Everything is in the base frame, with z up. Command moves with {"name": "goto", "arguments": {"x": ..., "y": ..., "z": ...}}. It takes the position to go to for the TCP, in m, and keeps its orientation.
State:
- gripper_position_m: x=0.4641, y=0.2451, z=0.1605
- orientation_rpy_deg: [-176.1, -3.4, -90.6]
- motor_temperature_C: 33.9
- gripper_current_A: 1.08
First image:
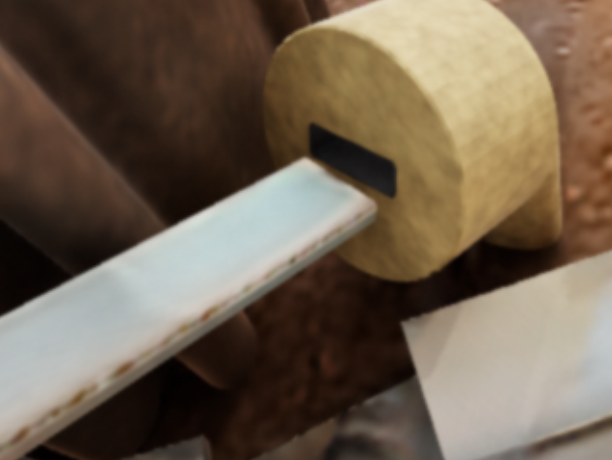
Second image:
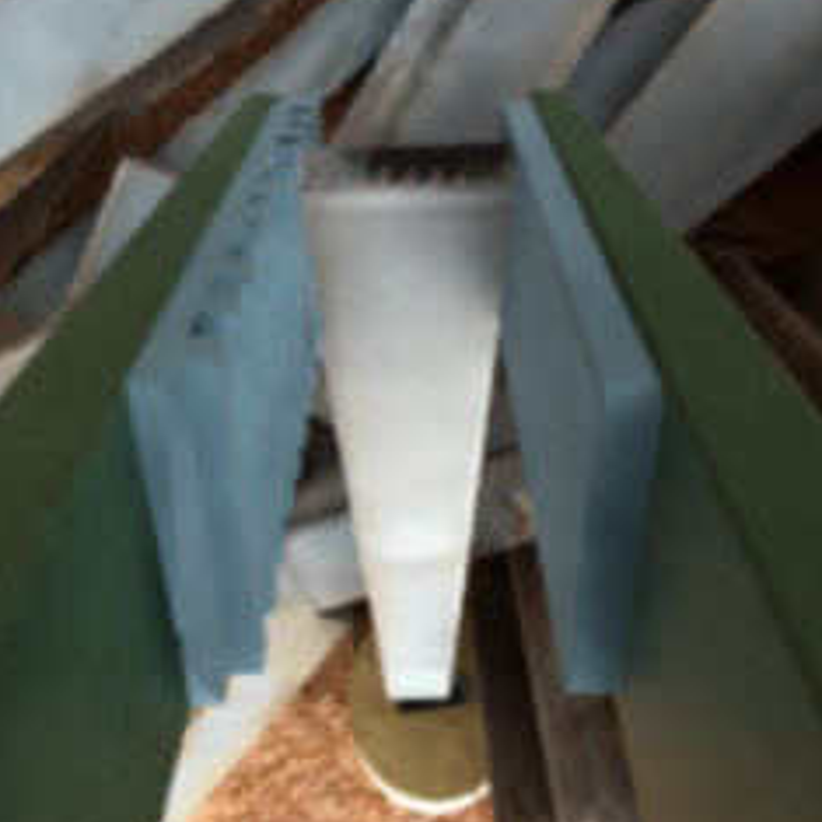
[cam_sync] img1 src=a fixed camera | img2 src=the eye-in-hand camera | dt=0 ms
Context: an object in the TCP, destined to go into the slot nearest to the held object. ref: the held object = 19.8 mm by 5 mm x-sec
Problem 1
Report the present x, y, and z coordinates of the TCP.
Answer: x=0.4641, y=0.2451, z=0.1605
